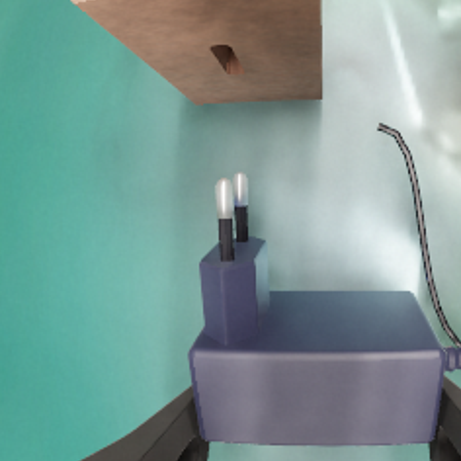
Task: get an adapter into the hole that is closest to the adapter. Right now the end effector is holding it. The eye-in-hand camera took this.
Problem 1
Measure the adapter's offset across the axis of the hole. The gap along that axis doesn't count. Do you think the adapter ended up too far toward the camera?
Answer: Yes
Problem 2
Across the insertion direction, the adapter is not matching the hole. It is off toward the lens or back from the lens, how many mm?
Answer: Toward the lens, 5 mm.
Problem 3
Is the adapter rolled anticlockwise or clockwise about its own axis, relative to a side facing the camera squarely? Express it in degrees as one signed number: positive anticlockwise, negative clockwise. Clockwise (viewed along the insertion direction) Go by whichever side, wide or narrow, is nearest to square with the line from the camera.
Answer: 12
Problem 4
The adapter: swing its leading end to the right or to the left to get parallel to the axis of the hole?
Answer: Right
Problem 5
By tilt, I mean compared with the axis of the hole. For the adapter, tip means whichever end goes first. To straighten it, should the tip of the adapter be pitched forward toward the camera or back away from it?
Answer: The tip should be pitched back away from the camera.
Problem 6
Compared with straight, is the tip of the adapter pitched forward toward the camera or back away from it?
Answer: The tip is pitched forward toward the camera.
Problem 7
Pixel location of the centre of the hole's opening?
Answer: (228, 61)
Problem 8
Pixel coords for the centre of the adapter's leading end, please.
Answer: (232, 174)
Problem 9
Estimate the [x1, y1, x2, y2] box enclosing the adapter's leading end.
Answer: [216, 171, 246, 179]
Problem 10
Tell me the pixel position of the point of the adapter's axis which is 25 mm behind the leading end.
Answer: (236, 271)
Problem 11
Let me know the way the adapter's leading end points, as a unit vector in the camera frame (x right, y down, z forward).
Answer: [0.00, -0.97, -0.26]
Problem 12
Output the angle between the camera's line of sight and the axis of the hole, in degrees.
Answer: 70
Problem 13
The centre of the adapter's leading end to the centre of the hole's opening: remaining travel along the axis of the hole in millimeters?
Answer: 31 mm
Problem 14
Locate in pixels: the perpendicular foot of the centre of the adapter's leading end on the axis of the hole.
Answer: (226, 176)
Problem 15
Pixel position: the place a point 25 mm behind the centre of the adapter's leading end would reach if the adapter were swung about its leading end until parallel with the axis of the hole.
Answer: (234, 275)
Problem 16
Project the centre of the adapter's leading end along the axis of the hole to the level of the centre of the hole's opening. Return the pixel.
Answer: (234, 55)
